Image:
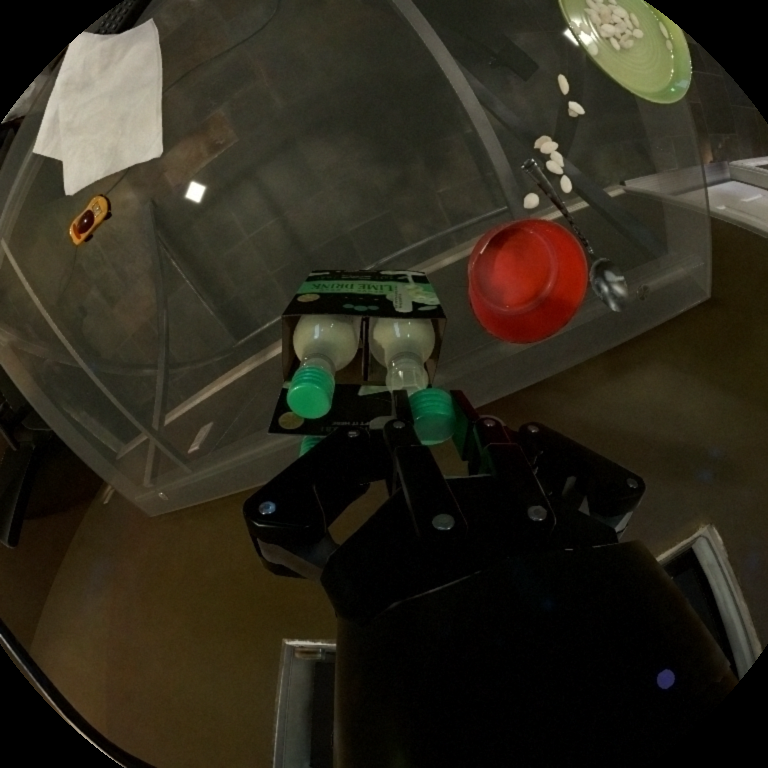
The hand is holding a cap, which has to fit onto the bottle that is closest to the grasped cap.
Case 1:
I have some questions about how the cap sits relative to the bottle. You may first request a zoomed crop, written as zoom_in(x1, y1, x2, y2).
zoom_in(360, 320, 490, 450)
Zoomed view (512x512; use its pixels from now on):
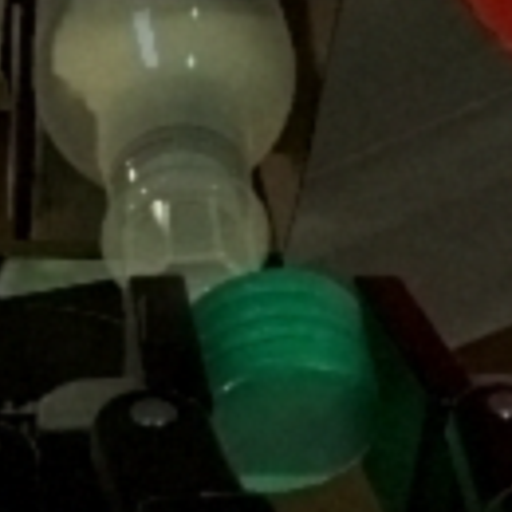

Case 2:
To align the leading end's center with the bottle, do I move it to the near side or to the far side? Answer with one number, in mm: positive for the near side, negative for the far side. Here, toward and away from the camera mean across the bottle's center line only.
0

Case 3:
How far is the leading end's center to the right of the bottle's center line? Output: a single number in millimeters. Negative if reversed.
10

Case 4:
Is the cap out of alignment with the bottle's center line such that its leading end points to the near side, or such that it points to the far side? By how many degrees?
near side, 6°

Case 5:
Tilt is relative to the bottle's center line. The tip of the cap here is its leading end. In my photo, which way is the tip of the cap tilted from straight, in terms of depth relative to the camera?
Toward the camera
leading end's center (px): (268, 334)
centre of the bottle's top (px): (194, 308)
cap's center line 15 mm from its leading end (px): (282, 420)
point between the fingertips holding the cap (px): (262, 338)
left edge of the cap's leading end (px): (173, 348)
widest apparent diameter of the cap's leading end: 191 px
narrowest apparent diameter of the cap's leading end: 131 px
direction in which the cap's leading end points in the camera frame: [-0.02, -0.67, 0.74]
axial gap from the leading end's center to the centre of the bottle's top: 8 mm
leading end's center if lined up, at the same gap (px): (198, 348)
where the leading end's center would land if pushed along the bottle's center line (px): (261, 295)
